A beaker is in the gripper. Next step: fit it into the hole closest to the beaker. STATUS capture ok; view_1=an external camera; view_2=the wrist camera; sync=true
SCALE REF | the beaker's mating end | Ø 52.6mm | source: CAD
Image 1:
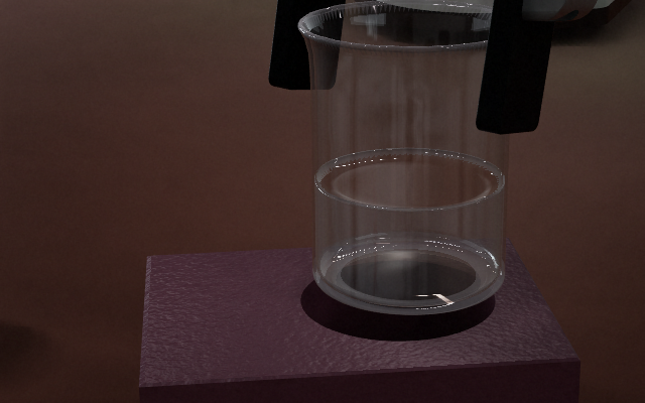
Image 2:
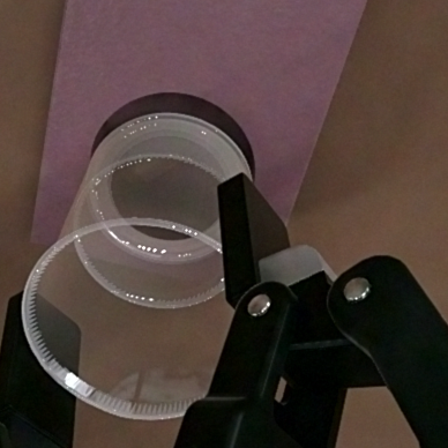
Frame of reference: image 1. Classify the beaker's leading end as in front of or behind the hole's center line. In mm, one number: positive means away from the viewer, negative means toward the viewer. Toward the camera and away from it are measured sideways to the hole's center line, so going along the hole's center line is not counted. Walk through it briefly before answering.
Image 1: leading end at (408, 279), hole at (397, 298)
Image 2: leading end at (169, 187), hole at (171, 172)
Let g be the gap along the axis, d the offset away from image 1's camera, and s the offset to the right in image 1
s ≈ 2.9 mm
In image 1 it looks 5.1 mm out along the axis: 0.91 g + 0.41 d = 5.1
In image 2 it looks 0.5 mm across the axis (right is positive): 0.99 d - 0.17 s = 0.5
Solving: g = 5.2 mm, d = 1.0 mm
So: 1.0

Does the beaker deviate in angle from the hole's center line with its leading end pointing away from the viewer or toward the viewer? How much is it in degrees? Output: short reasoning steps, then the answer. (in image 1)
Leading end at (408, 279)
50 mm back along its center line: (410, 103)
If it were straight, that would be at (409, 104)
The difference has a component of 0.9 px away from the viewer
At about 1.08 px/mm, that's 0.9 / 1.08 = 0.8 mm
Its rear end leans asin(0.8 / 50) = 1° that way, so its leading end points toward the viewer
So: 1° toward

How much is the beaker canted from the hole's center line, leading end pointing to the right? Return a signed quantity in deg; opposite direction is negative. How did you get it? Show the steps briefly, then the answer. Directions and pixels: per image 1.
Leading end at (408, 279)
50 mm back along its center line: (410, 103)
If it were straight, that would be at (409, 104)
The difference has a component of 1.4 px to the right
At about 3.82 px/mm, that's 1.4 / 3.82 = 0.4 mm
Its rear end leans asin(0.4 / 50) = 0° that way
So: 0
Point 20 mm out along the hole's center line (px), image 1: (397, 230)
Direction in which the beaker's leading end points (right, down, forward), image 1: [0.01, 0.94, 0.33]
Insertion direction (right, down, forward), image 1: [0.02, 0.94, 0.35]
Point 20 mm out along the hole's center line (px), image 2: (164, 200)
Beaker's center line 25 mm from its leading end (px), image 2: (161, 227)
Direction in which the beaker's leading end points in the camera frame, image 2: [0.12, -0.51, 0.85]
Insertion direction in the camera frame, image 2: [0.13, -0.49, 0.86]
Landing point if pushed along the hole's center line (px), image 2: (170, 180)
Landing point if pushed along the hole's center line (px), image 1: (408, 296)

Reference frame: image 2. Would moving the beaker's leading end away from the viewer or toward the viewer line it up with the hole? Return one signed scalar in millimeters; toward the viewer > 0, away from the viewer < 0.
3.0

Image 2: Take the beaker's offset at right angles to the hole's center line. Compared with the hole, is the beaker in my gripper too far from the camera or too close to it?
It's too far from the camera.
